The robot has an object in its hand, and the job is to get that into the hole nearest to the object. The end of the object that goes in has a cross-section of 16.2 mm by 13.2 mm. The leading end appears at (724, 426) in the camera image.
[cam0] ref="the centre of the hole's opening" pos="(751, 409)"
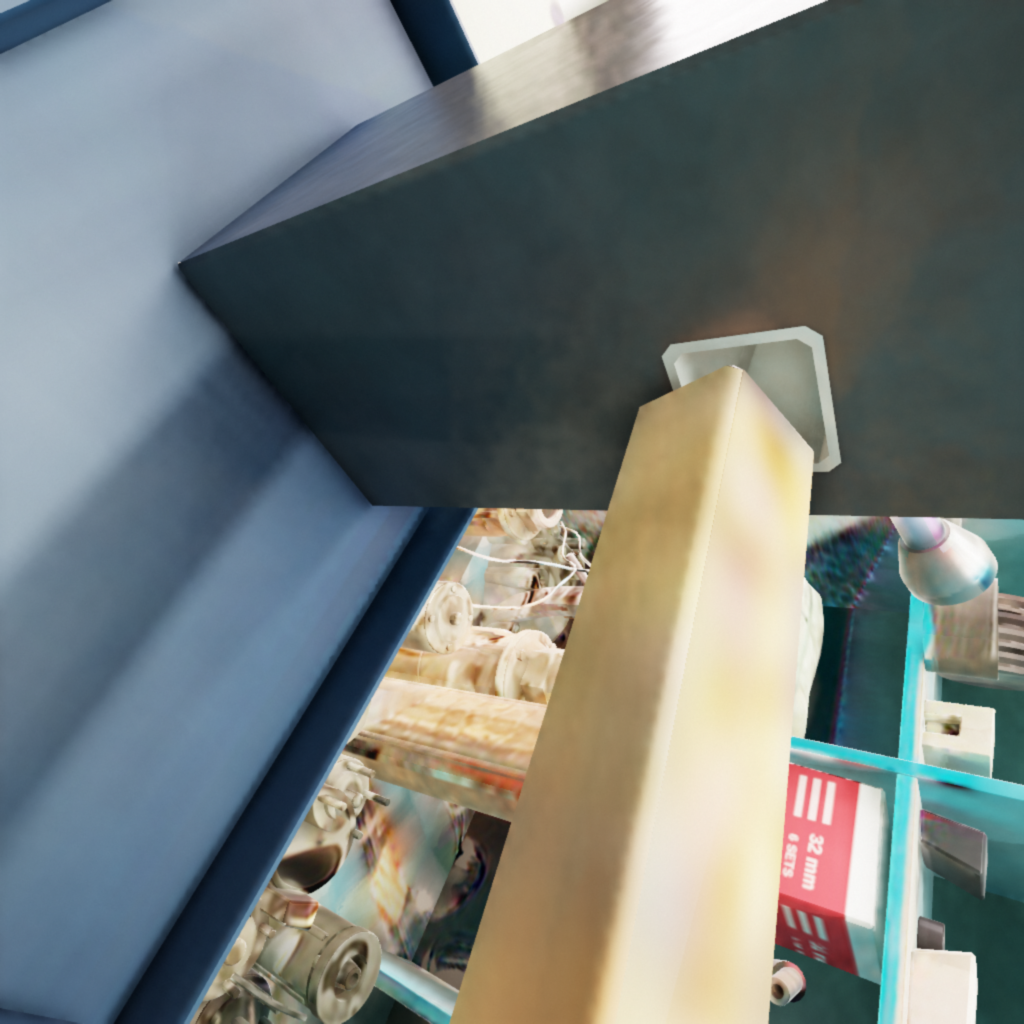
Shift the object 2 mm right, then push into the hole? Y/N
No. Swing the object's rear end 5° left and 2° toward the camera, pivoting on its leading end. Turn it 21° clockwise, as seen from its rear end. Then make that move, and push it straight in.
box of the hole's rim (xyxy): [671, 337, 830, 465]
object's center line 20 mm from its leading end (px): (694, 579)
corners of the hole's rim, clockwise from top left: (671, 354), (810, 337), (830, 463), (707, 465)
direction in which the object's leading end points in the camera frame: [0.32, -0.79, 0.53]
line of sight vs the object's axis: 46°
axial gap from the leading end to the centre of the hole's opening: 4 mm
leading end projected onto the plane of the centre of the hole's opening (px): (732, 404)
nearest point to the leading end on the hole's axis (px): (745, 431)
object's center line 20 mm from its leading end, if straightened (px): (676, 569)
